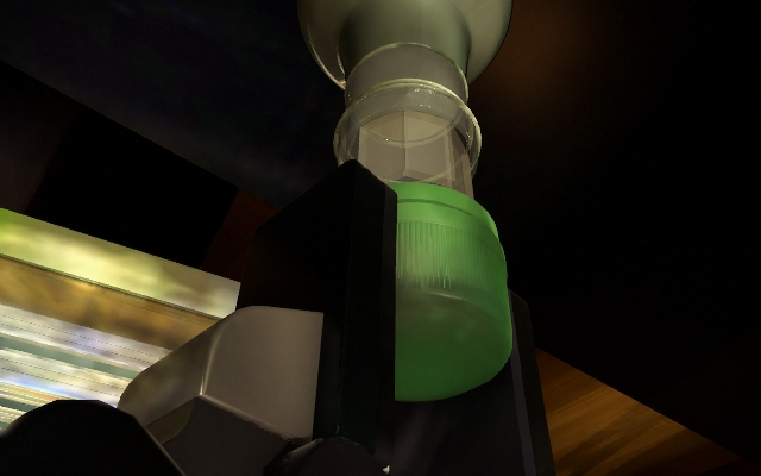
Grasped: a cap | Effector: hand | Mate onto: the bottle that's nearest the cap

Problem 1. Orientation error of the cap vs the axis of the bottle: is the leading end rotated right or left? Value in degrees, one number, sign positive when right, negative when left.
0
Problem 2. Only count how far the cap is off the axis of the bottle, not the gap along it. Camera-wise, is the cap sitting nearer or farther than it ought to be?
nearer
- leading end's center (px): (411, 245)
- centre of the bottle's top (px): (408, 219)
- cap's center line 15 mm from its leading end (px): (412, 331)
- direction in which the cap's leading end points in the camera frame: [0.02, -0.74, 0.68]
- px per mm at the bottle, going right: 6.4
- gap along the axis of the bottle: 8.5 mm
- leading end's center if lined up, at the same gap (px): (409, 259)
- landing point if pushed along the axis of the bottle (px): (410, 205)
